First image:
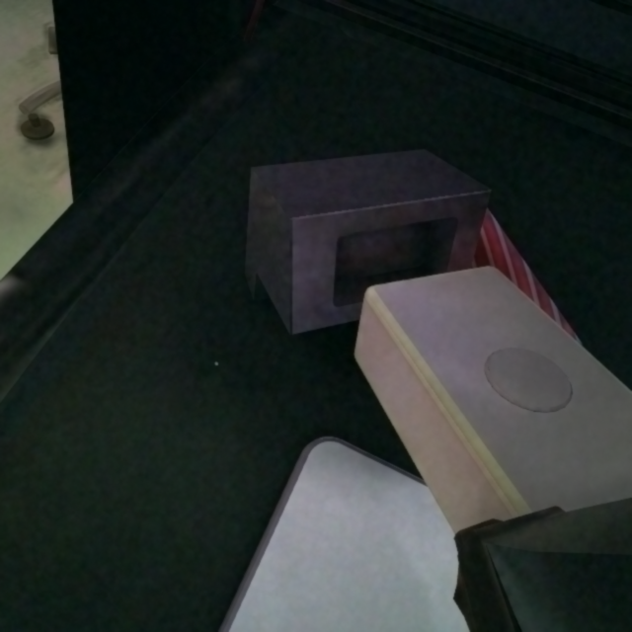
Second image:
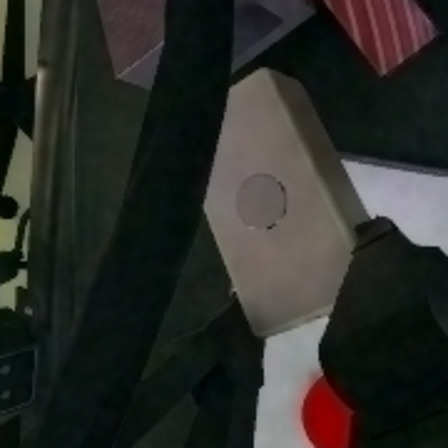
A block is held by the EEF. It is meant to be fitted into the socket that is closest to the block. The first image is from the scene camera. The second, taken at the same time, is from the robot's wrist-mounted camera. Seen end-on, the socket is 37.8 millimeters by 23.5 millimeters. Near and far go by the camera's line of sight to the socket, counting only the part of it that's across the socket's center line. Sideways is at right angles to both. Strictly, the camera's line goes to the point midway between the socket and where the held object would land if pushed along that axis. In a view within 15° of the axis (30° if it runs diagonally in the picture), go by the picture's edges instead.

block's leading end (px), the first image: (421, 307)
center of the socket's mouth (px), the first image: (395, 262)
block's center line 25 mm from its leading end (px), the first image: (476, 378)
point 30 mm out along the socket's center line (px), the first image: (455, 323)
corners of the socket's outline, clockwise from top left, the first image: (337, 235), (459, 215), (443, 285), (332, 308)
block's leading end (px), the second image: (236, 100)
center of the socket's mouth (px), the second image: (222, 42)
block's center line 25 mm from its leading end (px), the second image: (266, 171)
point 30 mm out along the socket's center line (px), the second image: (254, 119)
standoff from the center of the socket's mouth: 20 mm
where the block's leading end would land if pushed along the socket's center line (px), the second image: (216, 49)
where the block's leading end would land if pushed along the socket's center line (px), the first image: (384, 267)
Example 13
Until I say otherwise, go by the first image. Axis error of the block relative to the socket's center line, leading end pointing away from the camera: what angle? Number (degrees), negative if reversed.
-2
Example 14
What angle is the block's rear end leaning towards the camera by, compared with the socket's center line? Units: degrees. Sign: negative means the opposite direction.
-2
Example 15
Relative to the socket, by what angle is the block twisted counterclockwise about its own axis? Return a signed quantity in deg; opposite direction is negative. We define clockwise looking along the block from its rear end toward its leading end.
-1
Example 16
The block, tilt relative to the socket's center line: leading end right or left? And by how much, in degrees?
4 deg right
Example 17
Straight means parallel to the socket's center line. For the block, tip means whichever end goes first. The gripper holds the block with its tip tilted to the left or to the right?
The tip is tilted to the right.
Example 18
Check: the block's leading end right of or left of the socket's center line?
left
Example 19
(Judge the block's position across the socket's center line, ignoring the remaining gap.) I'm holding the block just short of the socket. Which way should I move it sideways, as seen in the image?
Right.
